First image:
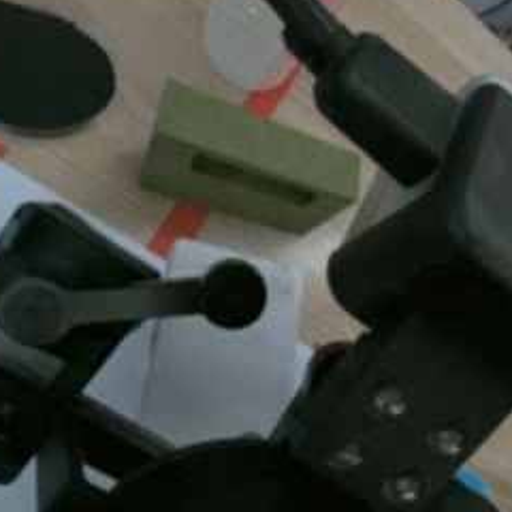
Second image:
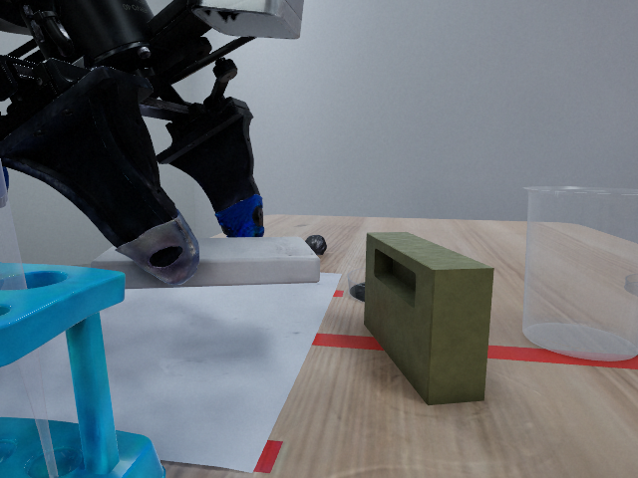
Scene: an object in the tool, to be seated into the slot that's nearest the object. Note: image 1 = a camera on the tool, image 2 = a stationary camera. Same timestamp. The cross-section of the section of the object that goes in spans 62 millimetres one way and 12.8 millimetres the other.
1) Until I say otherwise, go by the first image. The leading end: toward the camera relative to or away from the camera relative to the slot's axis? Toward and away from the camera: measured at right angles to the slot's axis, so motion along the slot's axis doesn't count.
toward
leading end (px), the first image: (240, 255)
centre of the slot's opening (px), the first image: (255, 182)
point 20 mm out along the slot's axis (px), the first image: (250, 217)
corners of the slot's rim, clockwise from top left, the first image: (196, 152), (320, 195), (304, 207), (188, 169)
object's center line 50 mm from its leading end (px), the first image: (223, 365)
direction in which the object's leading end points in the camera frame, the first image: [0.11, -0.95, 0.29]
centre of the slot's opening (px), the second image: (392, 274)
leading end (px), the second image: (310, 257)
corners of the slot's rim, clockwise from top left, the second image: (374, 247), (416, 273), (414, 309), (373, 275)
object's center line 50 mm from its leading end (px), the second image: (215, 259)
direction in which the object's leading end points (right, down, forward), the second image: [0.98, -0.01, 0.18]
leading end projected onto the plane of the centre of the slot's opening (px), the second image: (389, 255)
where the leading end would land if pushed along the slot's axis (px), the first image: (253, 171)
